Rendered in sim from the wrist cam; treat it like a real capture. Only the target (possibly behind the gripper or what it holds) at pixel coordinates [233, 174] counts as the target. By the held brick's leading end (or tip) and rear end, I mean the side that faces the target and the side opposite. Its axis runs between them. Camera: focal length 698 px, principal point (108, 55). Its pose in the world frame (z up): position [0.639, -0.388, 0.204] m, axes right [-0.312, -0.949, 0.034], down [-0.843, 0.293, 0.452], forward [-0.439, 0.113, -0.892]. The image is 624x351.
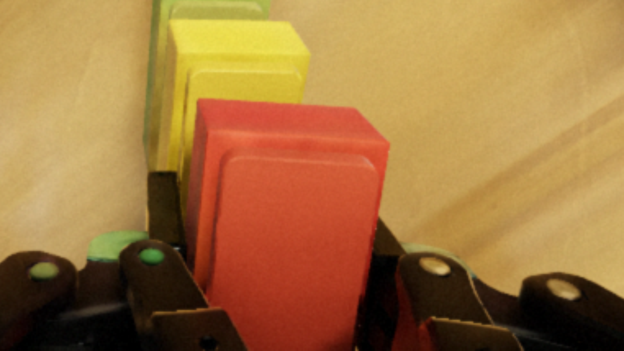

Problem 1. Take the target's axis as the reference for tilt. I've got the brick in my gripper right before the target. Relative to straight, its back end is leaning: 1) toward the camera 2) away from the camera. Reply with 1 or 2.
1
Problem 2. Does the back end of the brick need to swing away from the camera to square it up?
Yes
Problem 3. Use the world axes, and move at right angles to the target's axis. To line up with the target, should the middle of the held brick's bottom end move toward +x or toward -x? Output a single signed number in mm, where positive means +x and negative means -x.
-3.1
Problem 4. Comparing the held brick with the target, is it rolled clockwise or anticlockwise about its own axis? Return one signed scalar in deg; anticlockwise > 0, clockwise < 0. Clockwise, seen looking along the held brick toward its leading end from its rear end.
-1
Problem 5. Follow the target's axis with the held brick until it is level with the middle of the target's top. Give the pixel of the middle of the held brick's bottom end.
(232, 163)
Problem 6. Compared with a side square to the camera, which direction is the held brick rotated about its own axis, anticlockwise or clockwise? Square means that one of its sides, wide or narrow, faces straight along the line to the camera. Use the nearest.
clockwise
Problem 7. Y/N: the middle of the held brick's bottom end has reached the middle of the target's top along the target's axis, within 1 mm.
no
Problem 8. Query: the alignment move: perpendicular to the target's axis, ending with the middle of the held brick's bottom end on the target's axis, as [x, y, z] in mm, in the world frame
[-3.1, 0.7, 0.0]
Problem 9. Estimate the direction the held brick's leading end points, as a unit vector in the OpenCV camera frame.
[0.03, -0.25, 0.97]
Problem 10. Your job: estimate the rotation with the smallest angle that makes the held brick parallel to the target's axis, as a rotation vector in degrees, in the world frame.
[0, -13, 0]
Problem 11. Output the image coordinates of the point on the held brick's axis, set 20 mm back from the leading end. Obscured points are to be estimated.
(278, 300)
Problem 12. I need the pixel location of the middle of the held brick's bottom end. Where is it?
(259, 244)
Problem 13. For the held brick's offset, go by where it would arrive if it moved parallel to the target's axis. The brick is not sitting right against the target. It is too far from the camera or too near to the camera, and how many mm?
Too near to the camera, by 3.1 mm.
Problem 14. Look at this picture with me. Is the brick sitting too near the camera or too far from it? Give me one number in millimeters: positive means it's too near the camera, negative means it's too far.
+3.1 mm
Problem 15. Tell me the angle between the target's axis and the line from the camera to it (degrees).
38°
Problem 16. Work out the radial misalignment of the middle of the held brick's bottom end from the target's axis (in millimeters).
3.2 mm
